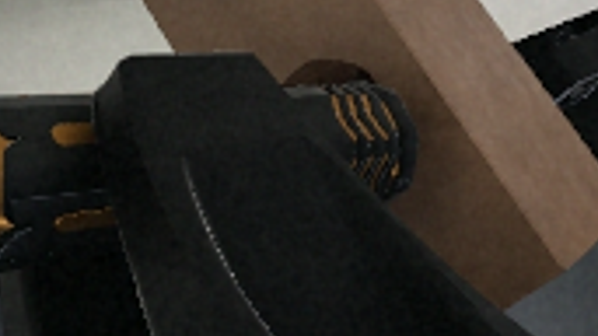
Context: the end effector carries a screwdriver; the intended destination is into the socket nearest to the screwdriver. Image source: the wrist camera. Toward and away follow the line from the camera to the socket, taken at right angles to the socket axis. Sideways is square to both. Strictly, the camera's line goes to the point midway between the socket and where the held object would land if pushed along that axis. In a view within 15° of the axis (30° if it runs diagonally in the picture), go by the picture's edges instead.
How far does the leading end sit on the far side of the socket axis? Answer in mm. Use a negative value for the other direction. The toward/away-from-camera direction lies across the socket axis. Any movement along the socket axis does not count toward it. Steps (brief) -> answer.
Leading end at [372, 144], socket at [331, 131]
Gap along the axis ≈ 4.7 mm
Pushed straight in, it lands at [386, 139]
Its miss has a component of 49.0 px nearer to the camera
Scale that way ≈ 5.41 px/mm
Offset = 49.0 / 5.41 = 9.1 mm
So: -9.1
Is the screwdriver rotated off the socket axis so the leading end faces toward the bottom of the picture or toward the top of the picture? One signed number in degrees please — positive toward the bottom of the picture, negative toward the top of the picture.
9
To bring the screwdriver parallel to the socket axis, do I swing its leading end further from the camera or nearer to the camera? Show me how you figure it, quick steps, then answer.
Leading end at [372, 144]
50 mm back along its center line: [92, 172]
If it were straight, that would be at [159, 223]
The difference has a component of 58.1 px further from the camera
At about 6.69 px/mm, that's 58.1 / 6.69 = 8.7 mm
Its back end leans asin(8.7 / 50) = 10° that way, so its leading end points nearer to the camera
So: further
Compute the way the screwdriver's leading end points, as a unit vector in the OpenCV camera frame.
[0.66, 0.07, 0.75]
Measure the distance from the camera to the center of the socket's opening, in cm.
16.4 cm
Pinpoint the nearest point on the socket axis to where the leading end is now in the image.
[316, 136]
